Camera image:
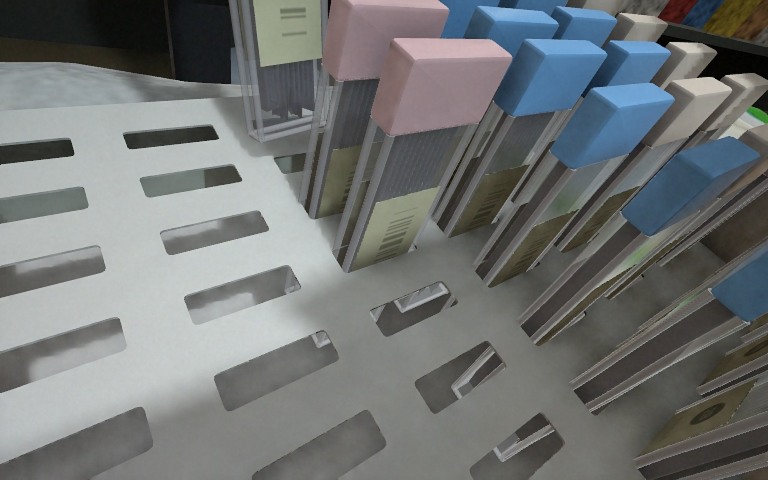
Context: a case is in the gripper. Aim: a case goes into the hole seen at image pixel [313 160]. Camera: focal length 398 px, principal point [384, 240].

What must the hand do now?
Swing the case's top 11° right and 13° toward the camera, pivoting on its bottom. Roll it 11° clockwise, as seen from its top. Move the case 5.9 mm right and 0.9 mm toward the camera. Then slide it straight in.
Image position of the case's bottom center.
[290, 130]
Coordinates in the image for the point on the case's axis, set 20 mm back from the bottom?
[282, 27]
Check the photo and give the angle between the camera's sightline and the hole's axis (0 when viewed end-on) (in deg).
52°
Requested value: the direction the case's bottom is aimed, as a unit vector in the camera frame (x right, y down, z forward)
[-0.06, 0.80, 0.59]
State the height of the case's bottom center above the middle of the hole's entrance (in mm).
6.1 mm
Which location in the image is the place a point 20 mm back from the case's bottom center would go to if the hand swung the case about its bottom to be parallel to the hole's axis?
[302, 37]
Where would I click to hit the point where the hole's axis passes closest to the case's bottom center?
[317, 138]
